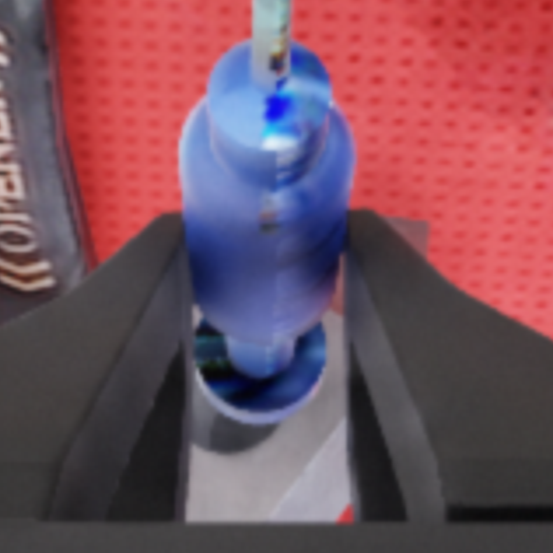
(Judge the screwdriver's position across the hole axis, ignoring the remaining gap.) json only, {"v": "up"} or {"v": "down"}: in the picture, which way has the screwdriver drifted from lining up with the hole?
{"v": "down"}
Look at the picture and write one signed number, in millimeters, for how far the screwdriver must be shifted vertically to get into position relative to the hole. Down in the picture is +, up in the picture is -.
-2.3 mm
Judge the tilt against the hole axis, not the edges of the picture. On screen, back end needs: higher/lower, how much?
Higher, 3°
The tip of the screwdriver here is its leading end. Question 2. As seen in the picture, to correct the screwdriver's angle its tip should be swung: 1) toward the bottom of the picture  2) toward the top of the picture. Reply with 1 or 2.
1
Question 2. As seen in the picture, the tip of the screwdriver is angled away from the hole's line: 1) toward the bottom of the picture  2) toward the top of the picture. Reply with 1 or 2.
2
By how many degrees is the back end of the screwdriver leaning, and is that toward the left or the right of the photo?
13°, toward the right.
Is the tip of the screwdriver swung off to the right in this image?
No.
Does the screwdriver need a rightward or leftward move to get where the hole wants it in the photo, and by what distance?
Leftward, 8.3 mm
